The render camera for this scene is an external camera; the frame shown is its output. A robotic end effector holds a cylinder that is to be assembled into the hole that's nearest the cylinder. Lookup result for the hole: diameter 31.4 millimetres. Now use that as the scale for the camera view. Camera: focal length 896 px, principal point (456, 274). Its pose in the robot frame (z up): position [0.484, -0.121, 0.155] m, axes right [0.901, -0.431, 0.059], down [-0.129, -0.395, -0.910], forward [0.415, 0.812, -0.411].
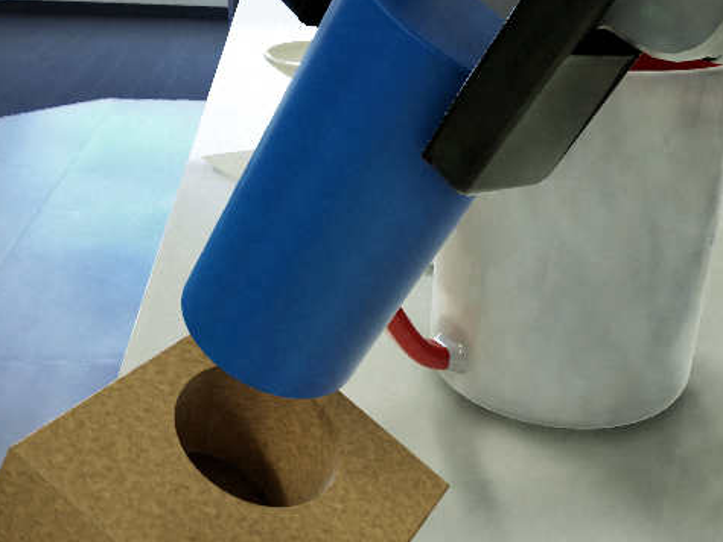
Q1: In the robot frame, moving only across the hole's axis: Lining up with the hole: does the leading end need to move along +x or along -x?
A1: +x
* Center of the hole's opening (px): (261, 431)
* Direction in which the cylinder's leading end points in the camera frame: [-0.52, 0.70, 0.49]
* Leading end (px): (271, 327)
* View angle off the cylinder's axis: 51°
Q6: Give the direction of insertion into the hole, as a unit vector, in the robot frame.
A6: [-0.34, 0.36, -0.87]
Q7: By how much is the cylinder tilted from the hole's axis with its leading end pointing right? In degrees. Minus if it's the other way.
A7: 0
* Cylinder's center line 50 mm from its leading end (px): (428, 74)
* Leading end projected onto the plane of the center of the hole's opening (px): (213, 422)
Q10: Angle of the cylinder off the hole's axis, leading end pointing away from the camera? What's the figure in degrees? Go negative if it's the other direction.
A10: -1
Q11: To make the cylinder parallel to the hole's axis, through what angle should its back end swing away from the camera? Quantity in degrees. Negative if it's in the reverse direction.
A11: -1
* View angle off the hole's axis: 44°
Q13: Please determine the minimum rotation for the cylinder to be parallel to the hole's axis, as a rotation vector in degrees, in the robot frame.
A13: [1, -1, -1]
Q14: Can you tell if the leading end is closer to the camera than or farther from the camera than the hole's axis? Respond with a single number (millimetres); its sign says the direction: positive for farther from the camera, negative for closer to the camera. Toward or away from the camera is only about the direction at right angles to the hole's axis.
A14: -4.0
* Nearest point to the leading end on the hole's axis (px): (322, 340)
